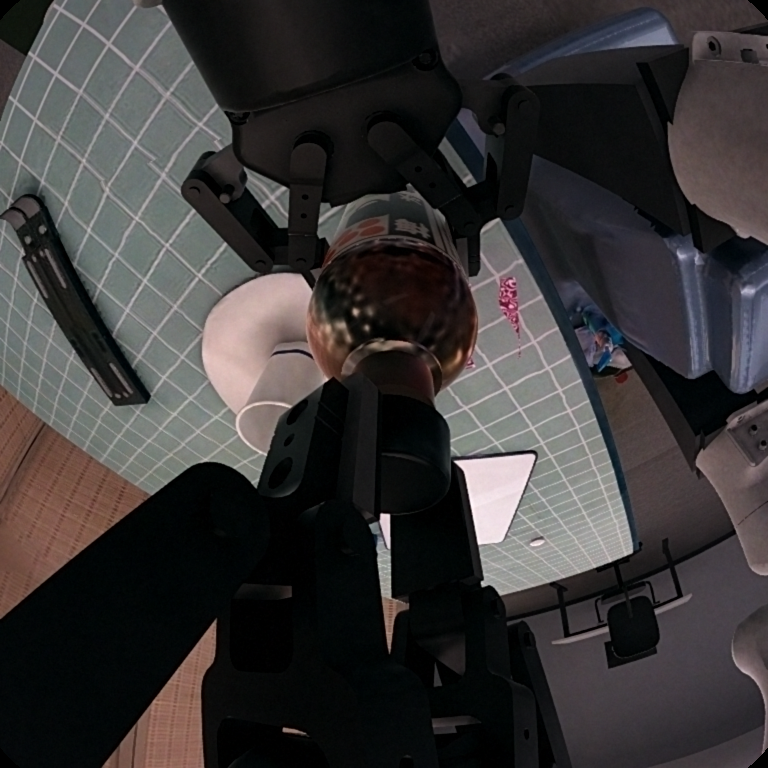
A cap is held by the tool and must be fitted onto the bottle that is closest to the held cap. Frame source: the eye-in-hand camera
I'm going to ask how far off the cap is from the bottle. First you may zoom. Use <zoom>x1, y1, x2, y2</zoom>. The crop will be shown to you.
<zoom>300, 360, 480, 540</zoom>
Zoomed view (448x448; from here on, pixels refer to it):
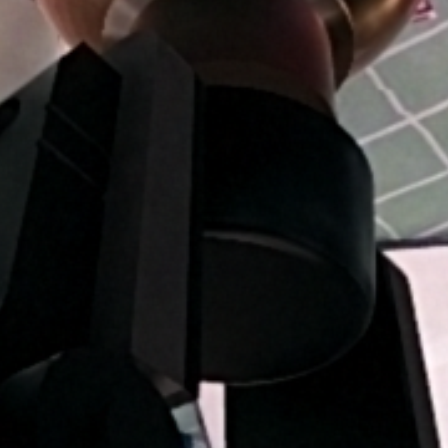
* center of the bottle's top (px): [226, 142]
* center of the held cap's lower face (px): [230, 187]
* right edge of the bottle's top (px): [339, 142]
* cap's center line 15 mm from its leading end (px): [217, 305]
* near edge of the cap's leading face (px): [230, 83]
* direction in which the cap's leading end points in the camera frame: [0.10, -0.67, 0.74]
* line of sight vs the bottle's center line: 48°
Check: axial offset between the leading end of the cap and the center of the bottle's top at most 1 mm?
no
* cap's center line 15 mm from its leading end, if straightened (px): [229, 307]
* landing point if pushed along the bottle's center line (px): [230, 143]
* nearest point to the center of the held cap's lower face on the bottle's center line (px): [226, 186]
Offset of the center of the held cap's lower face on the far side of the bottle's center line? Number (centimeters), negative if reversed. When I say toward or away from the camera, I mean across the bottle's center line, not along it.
0.02
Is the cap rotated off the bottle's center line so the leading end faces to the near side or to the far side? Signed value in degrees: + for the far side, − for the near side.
1
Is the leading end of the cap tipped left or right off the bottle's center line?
right
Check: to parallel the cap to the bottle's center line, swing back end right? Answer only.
yes
